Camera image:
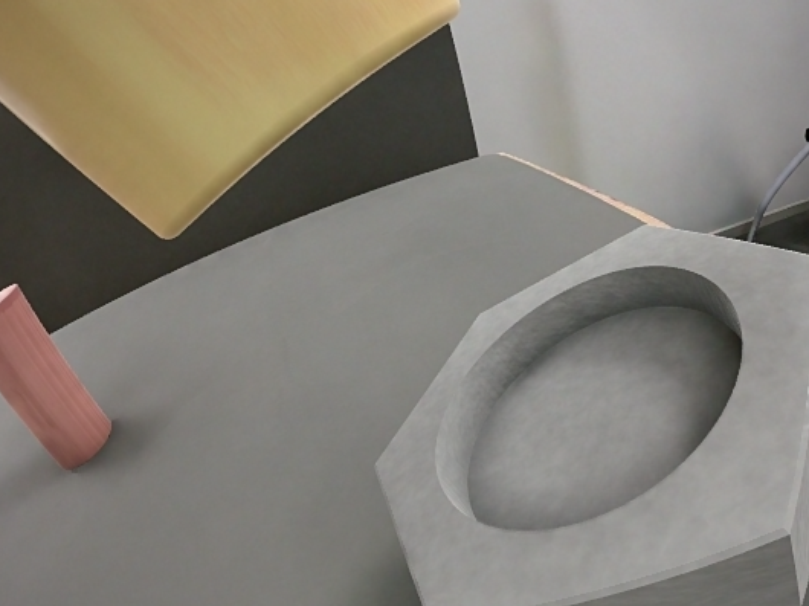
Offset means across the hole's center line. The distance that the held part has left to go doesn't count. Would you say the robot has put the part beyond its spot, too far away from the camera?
Yes
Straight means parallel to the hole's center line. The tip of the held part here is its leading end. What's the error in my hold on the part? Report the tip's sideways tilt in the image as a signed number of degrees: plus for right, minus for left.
-2.0°
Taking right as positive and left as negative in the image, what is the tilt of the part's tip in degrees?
-2.0°
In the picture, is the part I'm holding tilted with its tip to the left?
Yes
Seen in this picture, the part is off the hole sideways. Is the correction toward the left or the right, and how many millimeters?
Toward the right, 8.2 mm
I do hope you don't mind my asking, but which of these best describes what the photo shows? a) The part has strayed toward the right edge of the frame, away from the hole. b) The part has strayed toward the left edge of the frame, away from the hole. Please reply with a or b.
b
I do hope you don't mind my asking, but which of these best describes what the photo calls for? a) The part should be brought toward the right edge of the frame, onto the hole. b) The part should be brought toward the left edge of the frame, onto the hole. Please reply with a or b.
a
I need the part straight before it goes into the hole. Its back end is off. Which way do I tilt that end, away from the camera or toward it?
Away from the camera.
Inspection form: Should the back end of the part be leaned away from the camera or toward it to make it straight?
The back end should be leaned 5.4° away from the camera.
